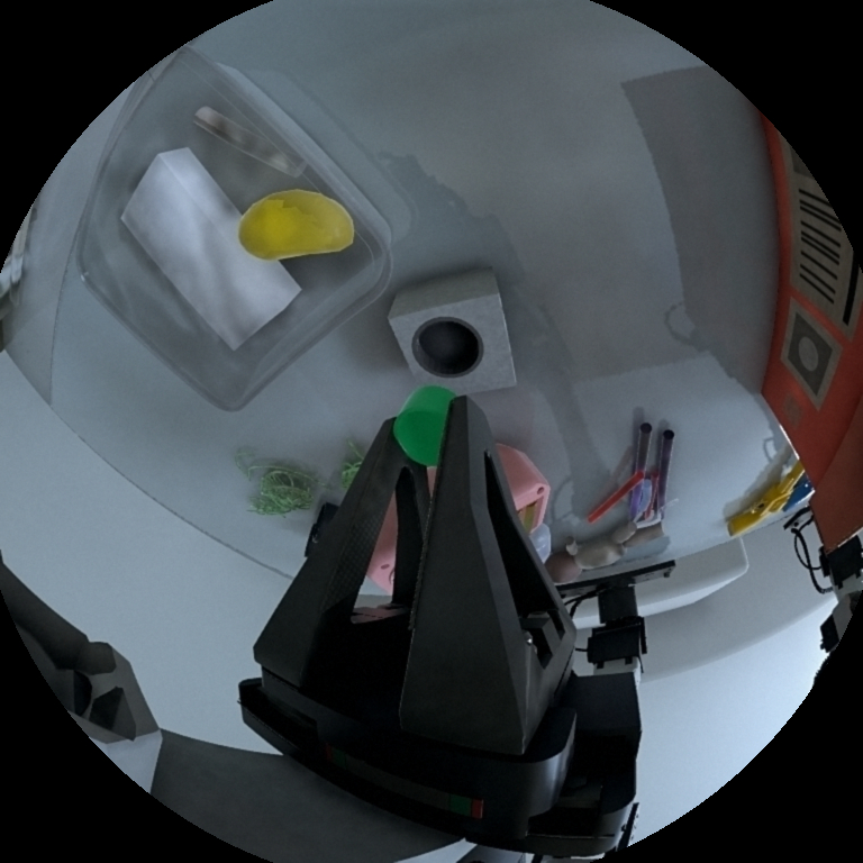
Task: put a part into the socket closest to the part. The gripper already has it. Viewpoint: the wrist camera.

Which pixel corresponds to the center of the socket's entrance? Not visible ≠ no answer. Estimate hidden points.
[447, 349]

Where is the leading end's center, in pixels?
[437, 415]

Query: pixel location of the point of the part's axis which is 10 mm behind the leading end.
[429, 435]

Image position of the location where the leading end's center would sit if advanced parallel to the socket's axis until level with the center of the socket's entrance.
[442, 362]

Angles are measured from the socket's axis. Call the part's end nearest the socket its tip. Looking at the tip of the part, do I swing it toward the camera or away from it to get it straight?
Toward

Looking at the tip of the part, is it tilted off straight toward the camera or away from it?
Away

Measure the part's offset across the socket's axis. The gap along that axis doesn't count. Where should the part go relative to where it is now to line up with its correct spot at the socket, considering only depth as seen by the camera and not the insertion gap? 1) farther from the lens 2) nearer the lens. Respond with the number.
2

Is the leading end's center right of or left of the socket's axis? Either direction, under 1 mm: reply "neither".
Left

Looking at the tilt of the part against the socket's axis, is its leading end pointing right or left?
Right
